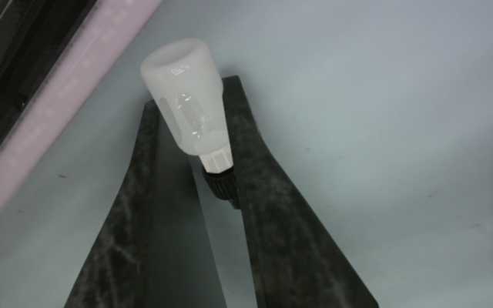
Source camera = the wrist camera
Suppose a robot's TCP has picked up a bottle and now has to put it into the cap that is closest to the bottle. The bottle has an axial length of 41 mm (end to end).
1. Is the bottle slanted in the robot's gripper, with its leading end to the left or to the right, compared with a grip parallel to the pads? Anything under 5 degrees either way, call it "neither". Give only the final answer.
neither
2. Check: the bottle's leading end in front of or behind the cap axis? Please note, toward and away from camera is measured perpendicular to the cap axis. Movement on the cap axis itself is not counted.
In front
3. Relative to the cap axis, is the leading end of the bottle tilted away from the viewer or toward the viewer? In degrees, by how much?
4 degrees toward
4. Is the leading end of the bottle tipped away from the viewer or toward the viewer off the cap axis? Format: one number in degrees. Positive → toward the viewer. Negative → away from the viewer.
4
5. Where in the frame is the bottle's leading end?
(220, 161)
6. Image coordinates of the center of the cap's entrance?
(221, 164)
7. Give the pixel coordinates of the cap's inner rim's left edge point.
(204, 172)
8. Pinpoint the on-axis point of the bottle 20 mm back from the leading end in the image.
(198, 114)
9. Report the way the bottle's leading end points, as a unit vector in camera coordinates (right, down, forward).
[0.29, 0.75, 0.59]
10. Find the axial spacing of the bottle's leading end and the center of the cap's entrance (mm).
6.6
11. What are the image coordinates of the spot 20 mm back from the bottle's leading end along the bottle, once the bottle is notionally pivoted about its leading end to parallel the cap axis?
(198, 116)
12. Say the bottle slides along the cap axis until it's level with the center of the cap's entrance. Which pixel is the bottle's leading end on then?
(226, 174)
